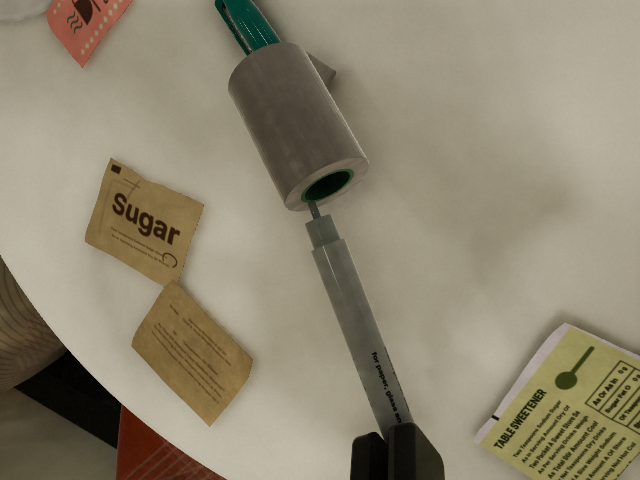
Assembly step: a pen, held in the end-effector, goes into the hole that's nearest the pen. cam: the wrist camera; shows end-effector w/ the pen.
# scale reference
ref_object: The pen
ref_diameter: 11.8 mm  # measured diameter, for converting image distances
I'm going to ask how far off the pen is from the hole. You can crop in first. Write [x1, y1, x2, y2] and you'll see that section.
[200, 140, 430, 370]
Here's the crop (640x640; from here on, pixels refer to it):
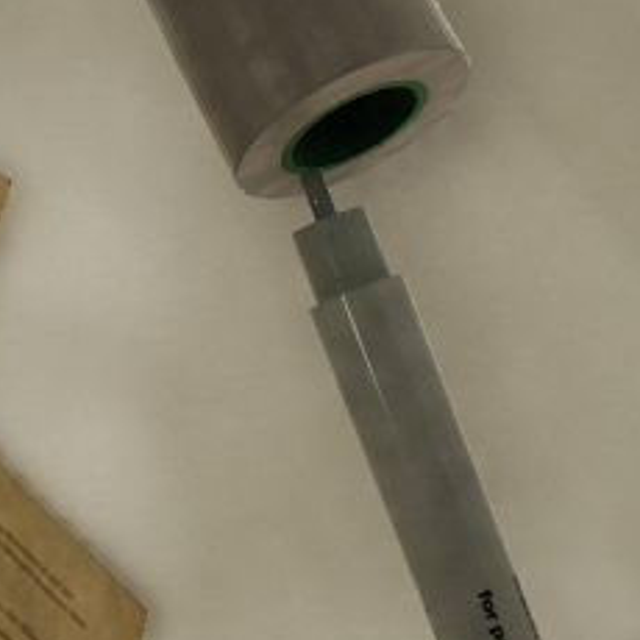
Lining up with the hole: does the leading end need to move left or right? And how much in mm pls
right, 7.0 mm
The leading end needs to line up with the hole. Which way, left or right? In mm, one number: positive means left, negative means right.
-7.0
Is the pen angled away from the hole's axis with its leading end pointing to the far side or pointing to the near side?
near side
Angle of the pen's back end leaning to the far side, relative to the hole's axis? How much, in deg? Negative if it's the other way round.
11
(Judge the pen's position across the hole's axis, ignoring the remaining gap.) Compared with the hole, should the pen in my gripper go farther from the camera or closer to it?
It should go farther from the camera.
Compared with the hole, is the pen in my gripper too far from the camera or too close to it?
It's too close to the camera.
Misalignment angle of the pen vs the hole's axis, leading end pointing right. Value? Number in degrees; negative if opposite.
7
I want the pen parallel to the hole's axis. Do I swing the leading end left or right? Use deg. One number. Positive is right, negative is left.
-7
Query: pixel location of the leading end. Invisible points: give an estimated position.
x=307, y=168
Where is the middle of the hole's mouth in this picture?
x=355, y=129
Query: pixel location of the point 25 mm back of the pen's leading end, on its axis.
x=385, y=370
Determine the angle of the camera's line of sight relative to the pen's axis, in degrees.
81°
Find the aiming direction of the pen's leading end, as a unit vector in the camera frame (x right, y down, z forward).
[-0.36, -0.93, 0.07]
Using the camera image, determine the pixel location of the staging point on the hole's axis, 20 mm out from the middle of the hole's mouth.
x=432, y=274
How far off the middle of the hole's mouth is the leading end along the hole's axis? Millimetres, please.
2.6 mm
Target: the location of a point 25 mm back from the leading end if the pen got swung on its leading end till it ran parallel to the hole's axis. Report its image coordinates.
x=405, y=357
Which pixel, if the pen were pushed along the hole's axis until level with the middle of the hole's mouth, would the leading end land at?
x=298, y=149
